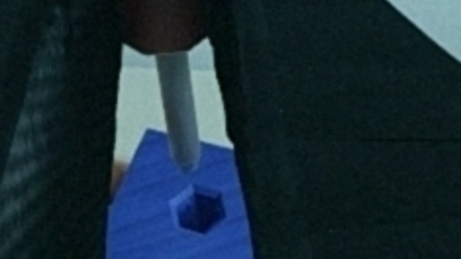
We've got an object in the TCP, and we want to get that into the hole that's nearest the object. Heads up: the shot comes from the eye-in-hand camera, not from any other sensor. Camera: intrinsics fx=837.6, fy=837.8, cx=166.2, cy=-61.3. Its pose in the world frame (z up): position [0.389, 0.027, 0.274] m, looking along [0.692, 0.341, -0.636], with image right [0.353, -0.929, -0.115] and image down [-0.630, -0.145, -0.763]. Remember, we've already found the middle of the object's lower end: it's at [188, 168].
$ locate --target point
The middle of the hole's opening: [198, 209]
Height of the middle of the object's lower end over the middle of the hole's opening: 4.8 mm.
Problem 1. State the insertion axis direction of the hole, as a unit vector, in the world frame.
[0.00, 0.00, -1.00]

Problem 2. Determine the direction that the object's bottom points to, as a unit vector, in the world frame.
[-0.15, -0.06, -0.99]

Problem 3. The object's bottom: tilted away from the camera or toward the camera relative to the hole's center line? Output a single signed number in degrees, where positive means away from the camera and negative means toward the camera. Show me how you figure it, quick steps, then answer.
If it were straight, the object would be seen about 35° from end-on
It's seen about 44° from end-on
Its top leans 44 - 35 = 9° away from the camera, so its bottom points toward the camera
Final answer: -9

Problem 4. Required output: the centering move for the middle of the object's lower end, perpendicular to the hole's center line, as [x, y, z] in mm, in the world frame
[-2.9, -1.9, 0.0]

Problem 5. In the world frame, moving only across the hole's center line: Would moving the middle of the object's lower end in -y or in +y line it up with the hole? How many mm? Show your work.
Move right ≈ 0.4 mm, along [0.46, -0.89, 0.00]
Move away from the camera ≈ -3.5 mm, along [0.89, 0.46, 0.00]
y: 0.4 × -0.89 + -3.5 × 0.46 = -2.0 mm
Final answer: -y, 2.0 mm

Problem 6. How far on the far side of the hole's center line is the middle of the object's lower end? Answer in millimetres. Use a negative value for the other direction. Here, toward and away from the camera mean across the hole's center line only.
3.5
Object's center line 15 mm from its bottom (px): [175, 82]
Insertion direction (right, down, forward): [0.11, 0.76, 0.64]
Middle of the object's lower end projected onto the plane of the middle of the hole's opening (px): [191, 188]
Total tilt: 9°
